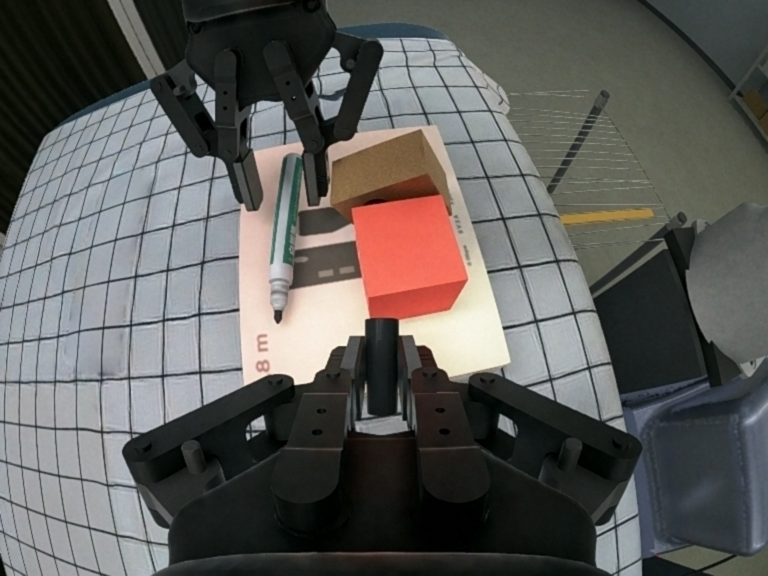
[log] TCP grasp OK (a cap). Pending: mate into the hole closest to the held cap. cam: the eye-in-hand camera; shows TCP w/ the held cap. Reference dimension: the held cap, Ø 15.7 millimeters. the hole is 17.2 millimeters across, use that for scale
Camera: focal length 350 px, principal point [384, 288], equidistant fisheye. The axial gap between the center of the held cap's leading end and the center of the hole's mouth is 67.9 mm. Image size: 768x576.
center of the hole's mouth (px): [377, 207]
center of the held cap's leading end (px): [381, 319]
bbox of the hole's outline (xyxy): [362, 198, 392, 215]
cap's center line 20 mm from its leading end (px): [382, 363]
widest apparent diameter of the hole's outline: 30 px
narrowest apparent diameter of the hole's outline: 17 px
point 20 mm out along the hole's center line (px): [378, 238]
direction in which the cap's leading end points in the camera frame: [-0.01, -0.98, 0.21]
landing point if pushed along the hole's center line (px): [377, 197]
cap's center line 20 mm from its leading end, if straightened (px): [383, 362]

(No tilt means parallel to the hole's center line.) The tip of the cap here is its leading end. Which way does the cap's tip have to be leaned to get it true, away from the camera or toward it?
Away

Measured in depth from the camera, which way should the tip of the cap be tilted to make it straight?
Away from the camera

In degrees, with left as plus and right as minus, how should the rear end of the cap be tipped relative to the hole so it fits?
-1.9°

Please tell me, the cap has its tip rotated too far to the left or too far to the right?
Too far to the right.

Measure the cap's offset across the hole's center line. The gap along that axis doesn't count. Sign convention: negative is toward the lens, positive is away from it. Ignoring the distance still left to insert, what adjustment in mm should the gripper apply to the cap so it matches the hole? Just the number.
10

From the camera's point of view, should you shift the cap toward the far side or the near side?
The far side
